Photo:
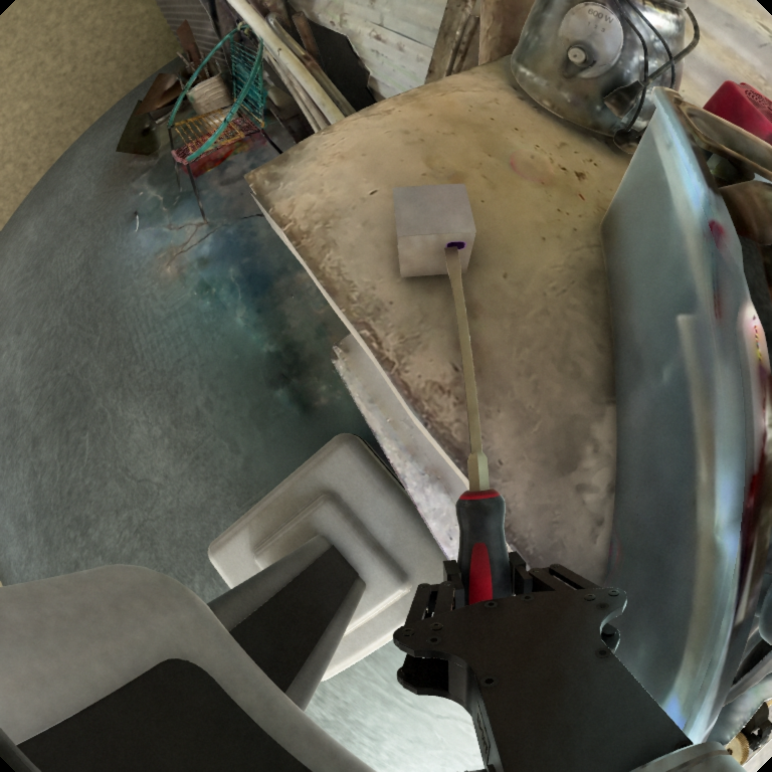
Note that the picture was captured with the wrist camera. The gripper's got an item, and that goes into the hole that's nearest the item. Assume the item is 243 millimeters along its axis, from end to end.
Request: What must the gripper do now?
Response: Move the item 3.3 mm right. Then guide it straight in.
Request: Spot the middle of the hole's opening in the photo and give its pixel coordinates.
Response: (456, 245)
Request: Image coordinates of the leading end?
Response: (450, 247)
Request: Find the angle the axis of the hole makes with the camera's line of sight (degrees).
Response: 57 degrees
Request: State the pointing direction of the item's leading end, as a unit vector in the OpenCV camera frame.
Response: [-0.07, -0.98, 0.20]
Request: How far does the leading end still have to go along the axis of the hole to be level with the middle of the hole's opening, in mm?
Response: 0.6 mm
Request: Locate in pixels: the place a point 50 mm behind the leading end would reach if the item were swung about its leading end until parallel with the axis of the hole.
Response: (462, 324)
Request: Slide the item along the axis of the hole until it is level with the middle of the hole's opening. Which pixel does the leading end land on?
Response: (450, 246)
